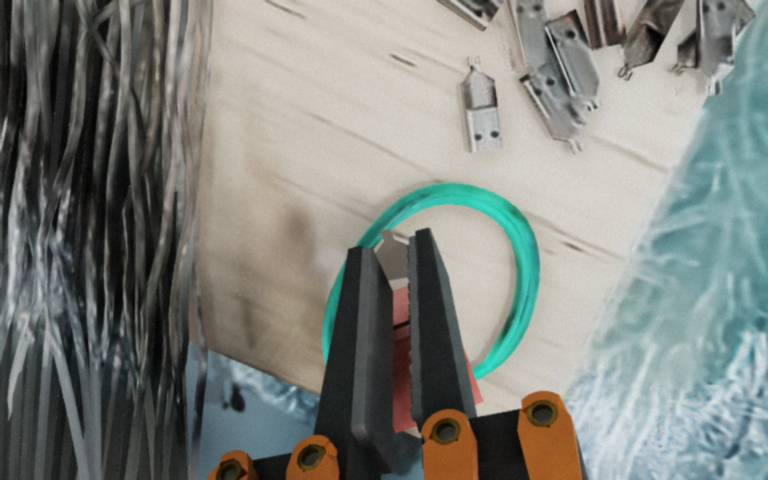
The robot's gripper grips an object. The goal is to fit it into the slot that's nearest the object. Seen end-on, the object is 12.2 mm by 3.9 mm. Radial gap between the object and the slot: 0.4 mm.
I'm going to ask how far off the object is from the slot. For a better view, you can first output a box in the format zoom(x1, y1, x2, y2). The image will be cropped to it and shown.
zoom(340, 190, 530, 380)
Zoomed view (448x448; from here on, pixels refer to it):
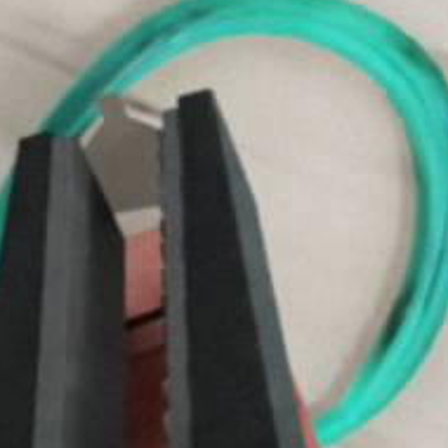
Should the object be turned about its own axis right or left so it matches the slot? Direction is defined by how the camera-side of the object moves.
Right
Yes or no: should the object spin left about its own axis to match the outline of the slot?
No
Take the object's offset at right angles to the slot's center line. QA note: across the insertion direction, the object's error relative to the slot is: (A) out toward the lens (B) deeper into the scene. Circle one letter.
A
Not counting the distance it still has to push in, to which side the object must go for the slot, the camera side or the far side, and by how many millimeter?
To the far side, 2 mm.
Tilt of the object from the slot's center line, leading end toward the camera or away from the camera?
Away
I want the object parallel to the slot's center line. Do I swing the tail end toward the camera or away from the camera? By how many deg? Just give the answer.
Away, 25°
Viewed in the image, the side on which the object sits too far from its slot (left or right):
Right
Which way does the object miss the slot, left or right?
right
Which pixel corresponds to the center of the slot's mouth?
(169, 309)
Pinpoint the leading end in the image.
(151, 215)
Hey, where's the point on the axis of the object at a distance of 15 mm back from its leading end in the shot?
(114, 127)
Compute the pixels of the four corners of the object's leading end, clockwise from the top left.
(109, 213), (197, 197), (195, 217), (106, 233)
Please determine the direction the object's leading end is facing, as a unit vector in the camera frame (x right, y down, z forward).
[0.33, 0.77, 0.55]
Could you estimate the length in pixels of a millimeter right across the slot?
7.5
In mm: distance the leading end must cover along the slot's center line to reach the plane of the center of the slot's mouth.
13 mm
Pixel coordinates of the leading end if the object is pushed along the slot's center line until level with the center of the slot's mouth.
(186, 307)
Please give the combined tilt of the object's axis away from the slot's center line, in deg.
25°
